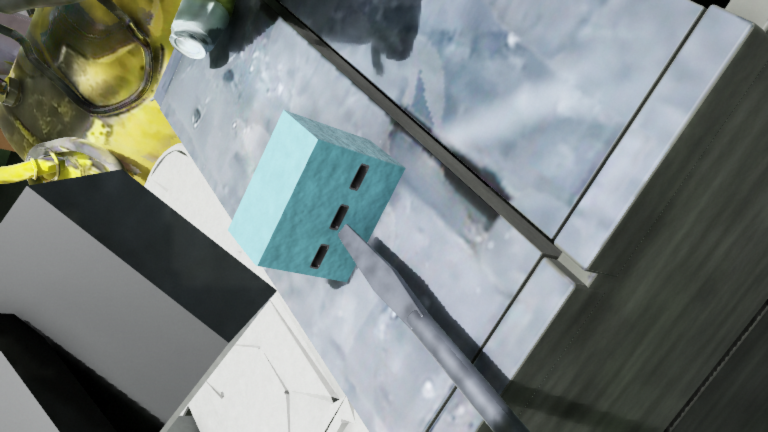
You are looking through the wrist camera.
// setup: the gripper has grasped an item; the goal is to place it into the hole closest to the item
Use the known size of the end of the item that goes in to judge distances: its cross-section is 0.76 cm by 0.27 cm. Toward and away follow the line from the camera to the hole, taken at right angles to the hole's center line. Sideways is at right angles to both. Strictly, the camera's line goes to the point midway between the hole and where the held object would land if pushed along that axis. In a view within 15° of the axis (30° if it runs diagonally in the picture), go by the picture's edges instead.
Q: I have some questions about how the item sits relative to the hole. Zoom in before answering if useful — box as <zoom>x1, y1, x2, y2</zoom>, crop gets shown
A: <zoom>310, 180, 410, 280</zoom>
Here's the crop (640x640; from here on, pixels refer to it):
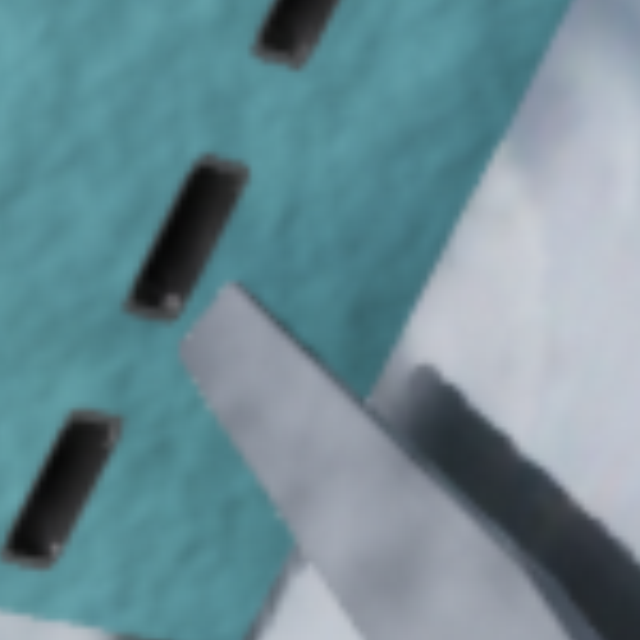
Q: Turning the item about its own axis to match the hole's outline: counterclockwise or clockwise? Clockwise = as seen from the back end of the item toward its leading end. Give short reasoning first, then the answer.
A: Across its leading end, its midline runs from x=175, y=355 to x=237, y=278
Matched to the hole, that would run from x=183, y=358 to x=229, y=274
So it's rolled about 13° clockwise
Answer: counterclockwise
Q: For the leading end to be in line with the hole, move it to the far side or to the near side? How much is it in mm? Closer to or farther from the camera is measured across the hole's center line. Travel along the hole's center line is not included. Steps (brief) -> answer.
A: Leading end at x=206, y=316, hole at x=187, y=239
Gap along the axis ≈ 2.9 mm
Pushed straight in, it lands at x=180, y=290
Its miss has a component of 30.5 px to the far side
Scale that way ≈ 14.21 px/mm
Offset = 30.5 / 14.21 = 2.1 mm
Answer: 2.1 mm to the near side
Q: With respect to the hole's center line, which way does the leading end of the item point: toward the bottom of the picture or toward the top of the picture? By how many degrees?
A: 4° up
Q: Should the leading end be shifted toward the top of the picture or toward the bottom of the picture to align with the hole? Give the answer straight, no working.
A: up
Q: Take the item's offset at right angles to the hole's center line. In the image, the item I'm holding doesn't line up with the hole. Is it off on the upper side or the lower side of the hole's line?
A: lower
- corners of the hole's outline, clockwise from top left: x=196, y=163, x=246, y=177, x=178, y=314, x=127, y=302
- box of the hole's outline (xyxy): [127, 163, 246, 314]
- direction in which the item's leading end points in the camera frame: [-0.48, -0.51, 0.71]
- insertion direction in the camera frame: [-0.52, -0.47, 0.71]
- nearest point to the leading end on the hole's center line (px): x=213, y=265
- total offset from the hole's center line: 3.0 mm
